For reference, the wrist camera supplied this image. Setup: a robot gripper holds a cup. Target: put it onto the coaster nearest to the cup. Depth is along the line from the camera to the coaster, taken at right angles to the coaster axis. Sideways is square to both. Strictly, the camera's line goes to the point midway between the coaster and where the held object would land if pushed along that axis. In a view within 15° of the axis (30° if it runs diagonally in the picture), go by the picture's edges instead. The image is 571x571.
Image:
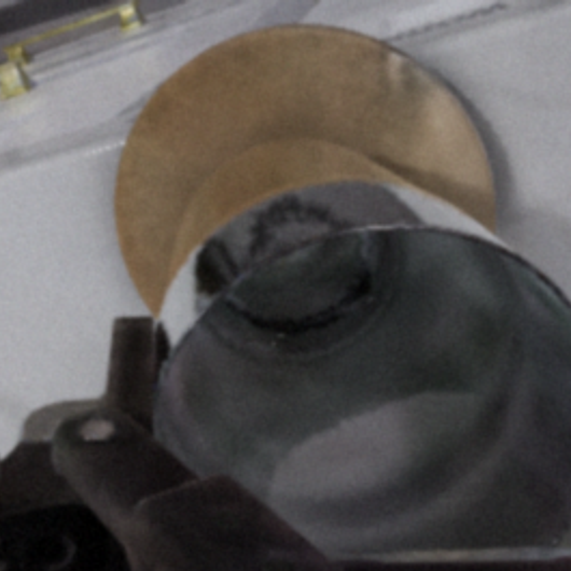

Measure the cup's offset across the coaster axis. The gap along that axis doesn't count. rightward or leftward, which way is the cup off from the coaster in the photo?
rightward
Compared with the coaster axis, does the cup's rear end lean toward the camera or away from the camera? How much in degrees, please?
12 degrees toward
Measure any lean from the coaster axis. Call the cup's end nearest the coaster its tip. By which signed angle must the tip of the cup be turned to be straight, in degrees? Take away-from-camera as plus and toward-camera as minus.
-12°
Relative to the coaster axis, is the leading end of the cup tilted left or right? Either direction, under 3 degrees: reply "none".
left
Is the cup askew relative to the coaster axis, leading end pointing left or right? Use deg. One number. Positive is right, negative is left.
-14
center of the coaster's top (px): (294, 229)
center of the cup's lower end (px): (289, 248)
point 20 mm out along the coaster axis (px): (280, 259)
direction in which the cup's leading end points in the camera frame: [-0.04, -0.38, 0.93]
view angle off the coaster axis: 22 degrees
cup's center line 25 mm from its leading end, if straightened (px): (270, 290)
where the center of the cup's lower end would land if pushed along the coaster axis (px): (297, 232)
